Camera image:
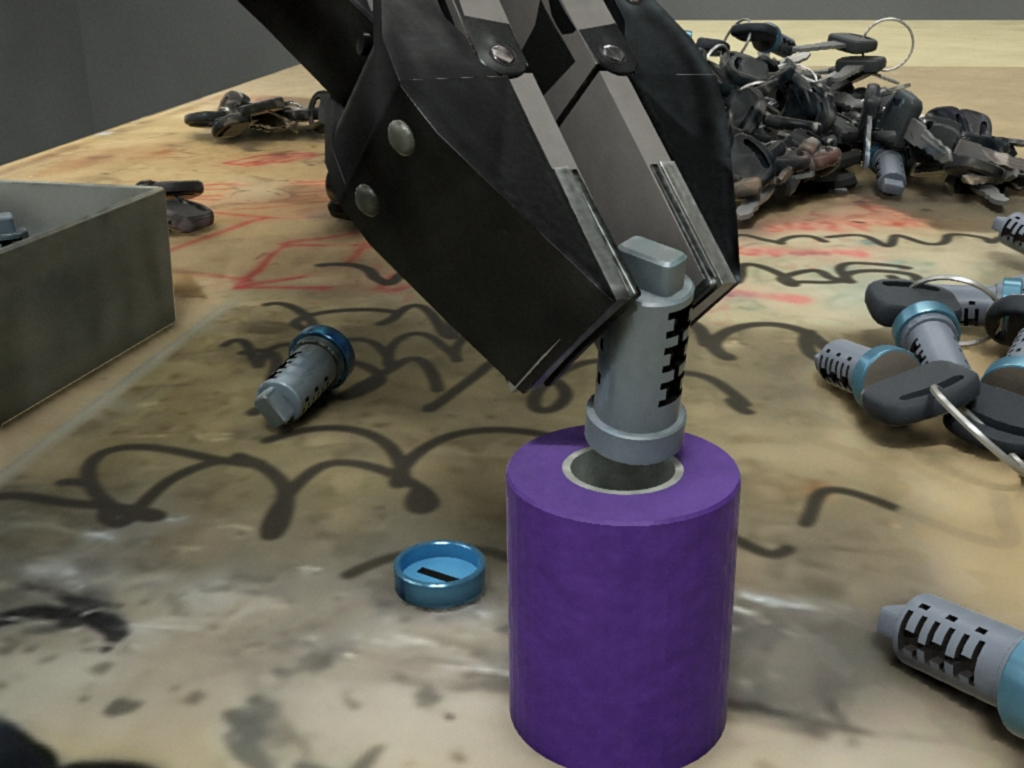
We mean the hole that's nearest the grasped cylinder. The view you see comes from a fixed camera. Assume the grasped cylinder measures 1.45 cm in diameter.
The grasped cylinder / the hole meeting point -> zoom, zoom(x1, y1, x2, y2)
zoom(460, 120, 890, 550)
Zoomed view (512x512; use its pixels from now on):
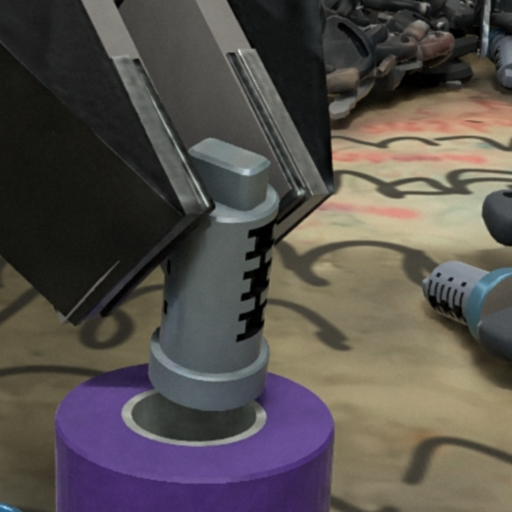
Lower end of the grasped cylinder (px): (206, 377)
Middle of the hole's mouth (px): (193, 414)
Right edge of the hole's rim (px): (256, 415)
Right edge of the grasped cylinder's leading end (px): (265, 381)
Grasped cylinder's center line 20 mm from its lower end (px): (220, 238)
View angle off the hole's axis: 65°
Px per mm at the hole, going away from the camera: 3.4
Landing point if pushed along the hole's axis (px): (205, 406)
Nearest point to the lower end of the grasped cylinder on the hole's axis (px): (194, 384)
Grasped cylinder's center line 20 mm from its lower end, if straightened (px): (210, 223)
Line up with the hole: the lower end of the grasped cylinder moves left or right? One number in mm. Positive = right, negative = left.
-1.5
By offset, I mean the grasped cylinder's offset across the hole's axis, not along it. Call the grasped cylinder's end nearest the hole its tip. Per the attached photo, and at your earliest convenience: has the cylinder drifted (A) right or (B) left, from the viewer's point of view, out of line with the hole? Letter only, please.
A
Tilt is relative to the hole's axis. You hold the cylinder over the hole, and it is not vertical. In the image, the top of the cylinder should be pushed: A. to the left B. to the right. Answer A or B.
A
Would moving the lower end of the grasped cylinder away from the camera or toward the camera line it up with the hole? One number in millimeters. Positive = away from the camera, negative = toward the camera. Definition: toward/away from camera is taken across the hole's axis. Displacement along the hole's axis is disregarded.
-2.4
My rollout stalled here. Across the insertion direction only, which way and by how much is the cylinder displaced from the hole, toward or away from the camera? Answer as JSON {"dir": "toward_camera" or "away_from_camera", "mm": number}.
{"dir": "away_from_camera", "mm": 2.4}
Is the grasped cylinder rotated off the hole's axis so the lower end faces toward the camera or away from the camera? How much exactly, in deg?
Away, 12°
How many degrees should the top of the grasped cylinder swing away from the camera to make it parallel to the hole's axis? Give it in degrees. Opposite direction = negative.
12
